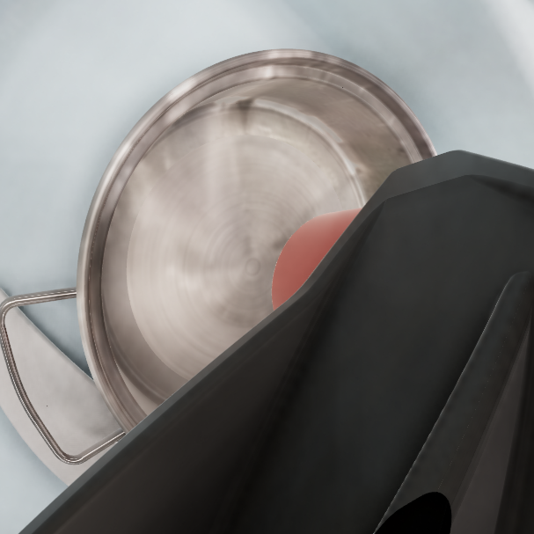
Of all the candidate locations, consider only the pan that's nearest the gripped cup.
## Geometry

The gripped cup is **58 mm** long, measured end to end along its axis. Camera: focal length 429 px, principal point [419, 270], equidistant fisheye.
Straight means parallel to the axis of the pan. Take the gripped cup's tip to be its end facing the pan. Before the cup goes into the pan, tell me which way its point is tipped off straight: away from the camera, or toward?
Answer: Away

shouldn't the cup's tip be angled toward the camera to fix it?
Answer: yes

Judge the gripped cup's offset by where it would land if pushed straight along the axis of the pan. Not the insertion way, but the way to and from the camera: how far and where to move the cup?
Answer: 1 mm closer to the camera

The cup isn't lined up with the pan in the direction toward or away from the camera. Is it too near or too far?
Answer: Too far

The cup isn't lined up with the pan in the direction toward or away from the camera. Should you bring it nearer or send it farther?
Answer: Nearer

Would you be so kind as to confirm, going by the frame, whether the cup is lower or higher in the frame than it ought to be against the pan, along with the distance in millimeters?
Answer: Higher, 1 mm

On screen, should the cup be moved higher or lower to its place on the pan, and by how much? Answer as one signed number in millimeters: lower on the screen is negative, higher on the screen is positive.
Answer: -1 mm
